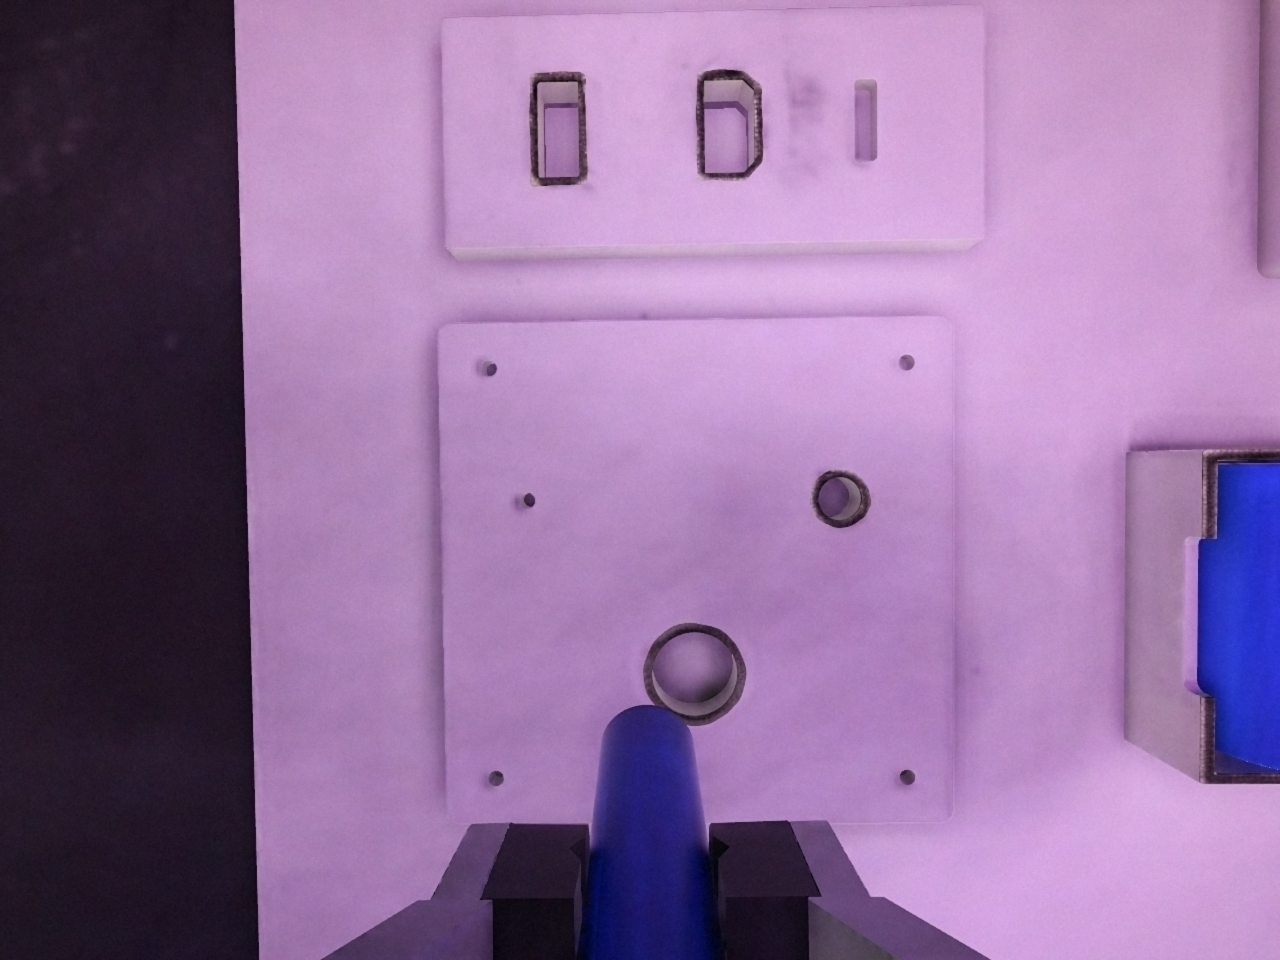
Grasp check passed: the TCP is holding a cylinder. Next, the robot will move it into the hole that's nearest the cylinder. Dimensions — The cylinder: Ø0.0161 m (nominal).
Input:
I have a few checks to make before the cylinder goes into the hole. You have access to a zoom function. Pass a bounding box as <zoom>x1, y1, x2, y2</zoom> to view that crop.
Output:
<zoom>320, 500, 780, 960</zoom>
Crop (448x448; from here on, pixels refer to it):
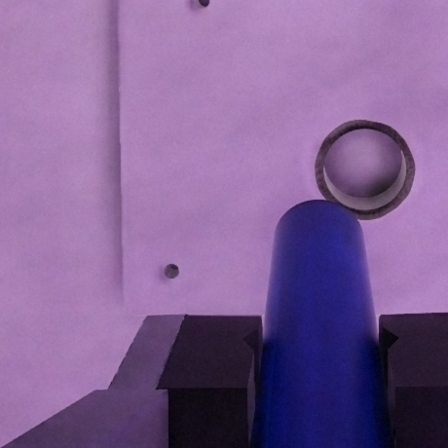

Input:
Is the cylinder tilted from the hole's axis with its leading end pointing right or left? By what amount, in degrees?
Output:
0°

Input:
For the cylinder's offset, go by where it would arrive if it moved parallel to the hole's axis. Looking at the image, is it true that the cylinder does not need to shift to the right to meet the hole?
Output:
No

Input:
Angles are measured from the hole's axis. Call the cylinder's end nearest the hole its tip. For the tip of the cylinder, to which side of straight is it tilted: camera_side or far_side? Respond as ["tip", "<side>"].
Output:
["tip", "camera_side"]

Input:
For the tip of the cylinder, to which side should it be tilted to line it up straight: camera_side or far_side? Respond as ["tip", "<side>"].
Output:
["tip", "far_side"]

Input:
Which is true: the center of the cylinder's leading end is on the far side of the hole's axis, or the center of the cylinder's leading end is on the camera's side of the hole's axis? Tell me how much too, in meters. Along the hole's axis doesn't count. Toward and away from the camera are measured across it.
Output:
far side, 0.0017 m

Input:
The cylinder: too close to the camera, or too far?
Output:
Too far

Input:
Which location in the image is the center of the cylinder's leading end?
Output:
(318, 240)

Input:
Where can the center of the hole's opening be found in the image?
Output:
(365, 170)

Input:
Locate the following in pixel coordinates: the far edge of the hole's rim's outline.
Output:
(368, 211)

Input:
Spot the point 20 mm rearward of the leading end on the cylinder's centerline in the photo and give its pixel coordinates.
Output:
(319, 318)

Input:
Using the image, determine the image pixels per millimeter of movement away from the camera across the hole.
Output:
4.4

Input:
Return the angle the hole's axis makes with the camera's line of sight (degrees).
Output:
19°

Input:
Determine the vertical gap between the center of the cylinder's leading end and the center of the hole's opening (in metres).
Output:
0.0295 m

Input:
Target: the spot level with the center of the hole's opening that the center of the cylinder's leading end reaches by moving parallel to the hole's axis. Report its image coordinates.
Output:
(319, 181)

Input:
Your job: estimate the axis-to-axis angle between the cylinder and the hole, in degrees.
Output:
7°
